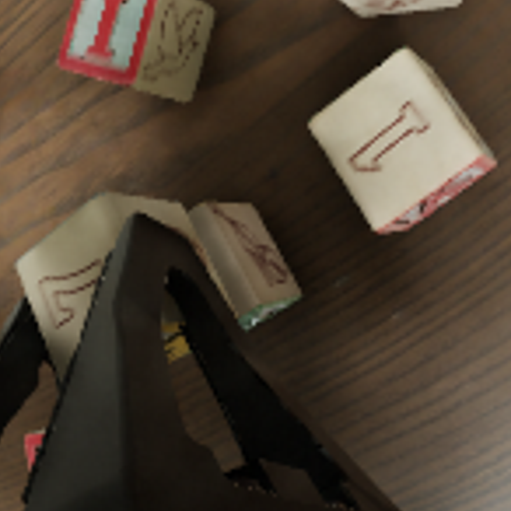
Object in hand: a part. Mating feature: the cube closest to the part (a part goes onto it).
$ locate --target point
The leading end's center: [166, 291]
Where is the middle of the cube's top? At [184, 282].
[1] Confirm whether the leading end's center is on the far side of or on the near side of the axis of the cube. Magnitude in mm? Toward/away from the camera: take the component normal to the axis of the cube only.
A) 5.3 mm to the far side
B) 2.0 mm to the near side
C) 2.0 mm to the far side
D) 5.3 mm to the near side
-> B
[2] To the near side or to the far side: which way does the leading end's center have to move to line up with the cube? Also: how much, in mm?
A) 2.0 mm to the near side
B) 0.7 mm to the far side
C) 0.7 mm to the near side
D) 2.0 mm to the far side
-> D
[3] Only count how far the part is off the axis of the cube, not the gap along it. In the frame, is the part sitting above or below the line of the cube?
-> Below
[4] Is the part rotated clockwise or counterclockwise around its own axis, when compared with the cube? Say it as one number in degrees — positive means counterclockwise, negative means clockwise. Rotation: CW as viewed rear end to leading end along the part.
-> +2
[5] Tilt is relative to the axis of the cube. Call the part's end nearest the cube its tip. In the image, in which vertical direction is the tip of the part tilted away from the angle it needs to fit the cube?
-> Down
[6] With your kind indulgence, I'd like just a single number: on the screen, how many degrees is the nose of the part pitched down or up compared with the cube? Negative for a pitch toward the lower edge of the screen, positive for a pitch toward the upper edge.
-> -4°
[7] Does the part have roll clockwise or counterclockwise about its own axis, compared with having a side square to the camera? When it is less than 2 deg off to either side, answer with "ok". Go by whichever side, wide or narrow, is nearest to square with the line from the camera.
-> counterclockwise
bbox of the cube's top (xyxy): [119, 201, 257, 360]
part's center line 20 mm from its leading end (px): [110, 292]
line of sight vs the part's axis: 36 deg
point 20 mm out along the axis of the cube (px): [137, 288]
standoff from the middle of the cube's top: 11.6 mm
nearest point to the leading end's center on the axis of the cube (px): [158, 286]
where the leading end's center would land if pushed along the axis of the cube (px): [191, 288]
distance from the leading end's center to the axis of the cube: 2.5 mm
